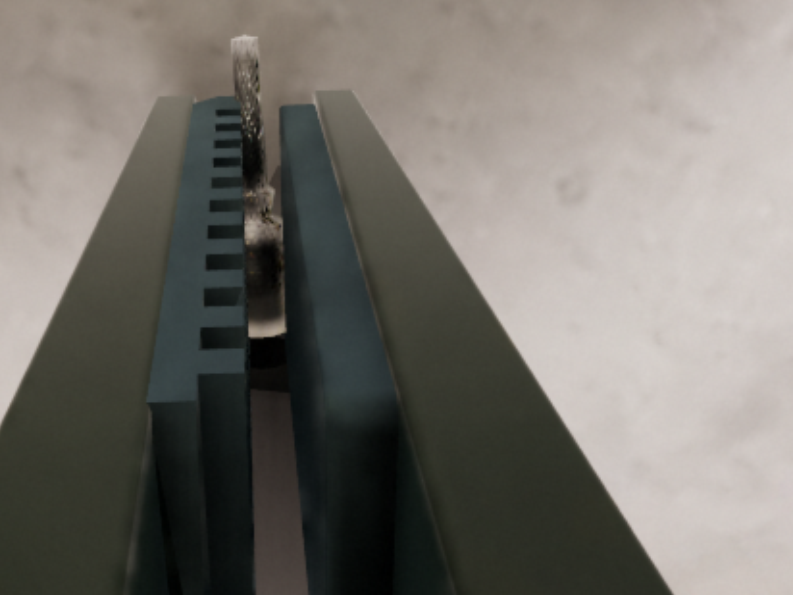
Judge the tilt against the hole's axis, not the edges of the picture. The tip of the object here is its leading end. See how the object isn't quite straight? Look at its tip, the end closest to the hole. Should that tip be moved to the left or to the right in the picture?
Left
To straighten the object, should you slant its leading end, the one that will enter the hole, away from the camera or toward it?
away
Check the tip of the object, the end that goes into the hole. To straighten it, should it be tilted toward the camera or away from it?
Away from it
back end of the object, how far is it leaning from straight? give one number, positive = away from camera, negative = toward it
+5.3°
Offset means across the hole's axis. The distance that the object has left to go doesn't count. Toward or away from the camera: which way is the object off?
Toward the camera
